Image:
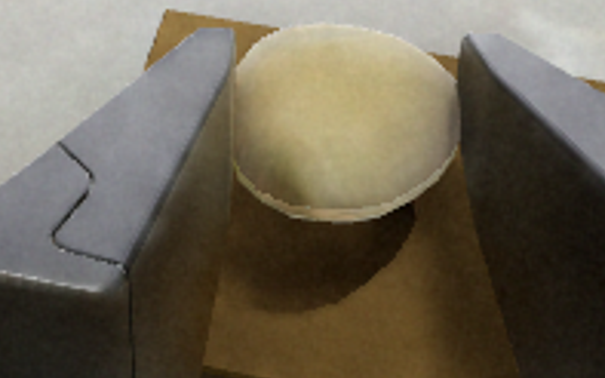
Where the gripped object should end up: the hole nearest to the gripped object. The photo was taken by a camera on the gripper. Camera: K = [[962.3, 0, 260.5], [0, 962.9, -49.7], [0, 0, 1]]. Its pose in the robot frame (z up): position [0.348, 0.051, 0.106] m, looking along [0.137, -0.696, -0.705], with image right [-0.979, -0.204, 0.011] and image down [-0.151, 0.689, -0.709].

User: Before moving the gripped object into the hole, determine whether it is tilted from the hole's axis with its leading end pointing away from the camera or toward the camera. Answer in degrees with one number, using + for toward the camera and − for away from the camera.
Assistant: 8

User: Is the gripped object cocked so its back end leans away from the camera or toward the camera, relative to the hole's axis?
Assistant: Away

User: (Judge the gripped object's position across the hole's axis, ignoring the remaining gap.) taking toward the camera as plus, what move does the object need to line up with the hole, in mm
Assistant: +3 mm

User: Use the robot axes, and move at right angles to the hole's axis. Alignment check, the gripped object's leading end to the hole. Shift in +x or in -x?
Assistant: +x

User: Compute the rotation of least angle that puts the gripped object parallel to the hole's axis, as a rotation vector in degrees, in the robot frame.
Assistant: [-8, -2, 0]

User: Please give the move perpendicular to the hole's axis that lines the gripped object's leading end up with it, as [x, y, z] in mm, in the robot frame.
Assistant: [4.8, 3.9, 0.0]

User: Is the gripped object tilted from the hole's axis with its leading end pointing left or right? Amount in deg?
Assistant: Right, 1°
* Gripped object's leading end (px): [338, 140]
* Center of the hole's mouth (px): [290, 190]
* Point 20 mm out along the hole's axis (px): [296, 89]
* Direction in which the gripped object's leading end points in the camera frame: [-0.01, 0.80, 0.60]
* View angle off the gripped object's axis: 42°
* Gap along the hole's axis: 6 mm
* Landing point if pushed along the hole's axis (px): [335, 170]
